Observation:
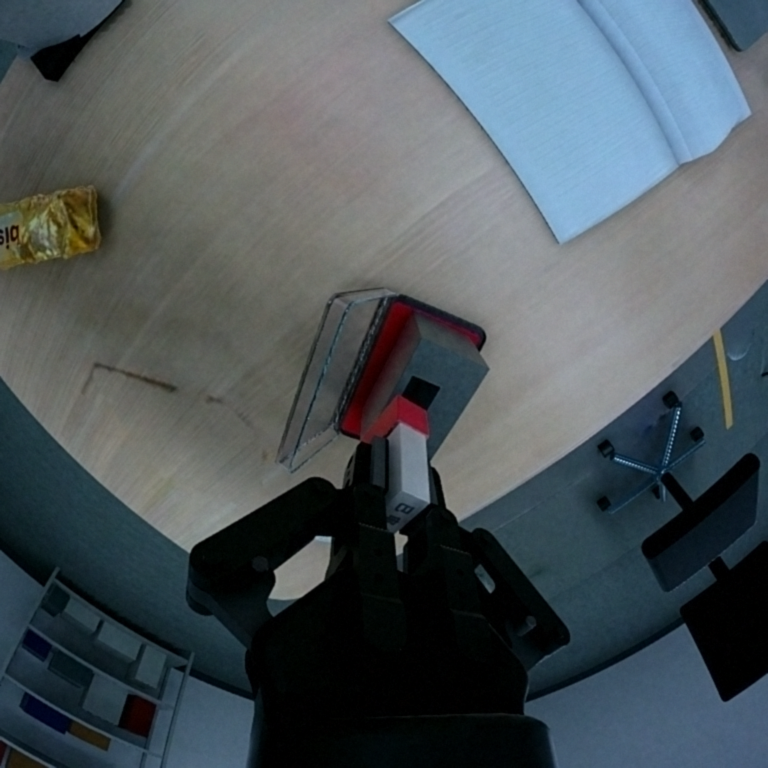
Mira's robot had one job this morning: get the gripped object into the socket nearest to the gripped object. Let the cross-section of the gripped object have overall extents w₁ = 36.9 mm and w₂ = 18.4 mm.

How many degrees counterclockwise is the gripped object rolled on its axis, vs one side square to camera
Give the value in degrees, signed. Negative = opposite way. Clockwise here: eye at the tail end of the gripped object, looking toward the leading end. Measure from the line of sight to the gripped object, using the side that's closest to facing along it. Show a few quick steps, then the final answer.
Across its leading end, its midline runs from [378, 418] to [406, 433]
Square to the camera, that would run from [375, 426] to [409, 426]
So it's rolled about 34° clockwise
Answer: -34
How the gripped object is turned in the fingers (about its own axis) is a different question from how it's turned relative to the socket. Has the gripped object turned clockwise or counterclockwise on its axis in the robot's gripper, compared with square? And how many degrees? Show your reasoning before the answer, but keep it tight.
Across its leading end, its midline runs from [378, 418] to [406, 433]
Square in the fingers, that would run from [376, 420] to [407, 432]
So it's rolled about 9° clockwise
Answer: Clockwise, 9 degrees
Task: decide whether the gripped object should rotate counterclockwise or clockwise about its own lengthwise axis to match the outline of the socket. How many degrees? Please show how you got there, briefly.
Across its leading end, its midline runs from [378, 418] to [406, 433]
Matched to the socket, that would run from [376, 420] to [407, 432]
So it's rolled about 8° clockwise
Answer: Counterclockwise, 8 degrees
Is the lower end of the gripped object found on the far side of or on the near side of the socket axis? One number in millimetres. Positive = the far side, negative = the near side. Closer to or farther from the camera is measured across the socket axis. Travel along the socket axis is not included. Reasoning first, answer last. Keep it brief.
Leading end at [392, 426], socket at [412, 406]
Gap along the axis ≈ 33.9 mm
Pushed straight in, it lands at [390, 395]
Its miss has a component of 12.9 px to the near side
Scale that way ≈ 1.4 px/mm
Offset = 12.9 / 1.4 = 9.2 mm
Answer: -9.2
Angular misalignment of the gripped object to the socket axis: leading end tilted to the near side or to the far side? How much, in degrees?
Near side, 3 degrees
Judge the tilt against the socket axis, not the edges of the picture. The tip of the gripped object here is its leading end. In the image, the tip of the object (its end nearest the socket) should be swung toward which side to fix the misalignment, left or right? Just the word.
left
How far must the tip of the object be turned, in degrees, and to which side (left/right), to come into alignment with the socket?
2 degrees, left
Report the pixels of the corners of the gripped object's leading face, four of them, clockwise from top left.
[397, 394], [426, 410], [387, 454], [359, 440]
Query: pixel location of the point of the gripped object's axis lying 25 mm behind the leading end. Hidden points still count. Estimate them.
[392, 457]
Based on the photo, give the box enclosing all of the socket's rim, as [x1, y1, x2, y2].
[385, 375, 440, 434]
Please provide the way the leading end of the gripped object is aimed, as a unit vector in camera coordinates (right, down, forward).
[0.02, -0.50, 0.86]
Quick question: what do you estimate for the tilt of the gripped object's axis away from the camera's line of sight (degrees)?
37 degrees
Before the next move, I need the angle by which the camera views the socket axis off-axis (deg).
31 degrees
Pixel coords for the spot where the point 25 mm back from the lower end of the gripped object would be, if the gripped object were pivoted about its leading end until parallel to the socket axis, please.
[394, 454]
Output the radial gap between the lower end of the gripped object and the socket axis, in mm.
15.9 mm
